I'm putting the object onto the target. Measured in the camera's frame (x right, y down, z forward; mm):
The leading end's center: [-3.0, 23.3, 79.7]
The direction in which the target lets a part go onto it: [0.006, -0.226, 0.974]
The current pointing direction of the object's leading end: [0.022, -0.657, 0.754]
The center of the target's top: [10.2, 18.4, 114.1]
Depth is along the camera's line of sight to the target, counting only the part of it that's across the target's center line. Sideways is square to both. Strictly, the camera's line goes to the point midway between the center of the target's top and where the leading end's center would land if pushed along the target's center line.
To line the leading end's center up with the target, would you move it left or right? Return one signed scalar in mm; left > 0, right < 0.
-12.7
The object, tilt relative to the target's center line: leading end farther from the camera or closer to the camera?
closer
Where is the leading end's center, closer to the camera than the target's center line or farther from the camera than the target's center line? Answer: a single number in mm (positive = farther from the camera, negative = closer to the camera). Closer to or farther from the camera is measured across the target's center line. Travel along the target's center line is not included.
-3.9
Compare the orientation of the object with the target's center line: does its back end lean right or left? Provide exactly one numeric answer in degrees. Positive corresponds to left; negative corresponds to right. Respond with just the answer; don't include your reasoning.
3
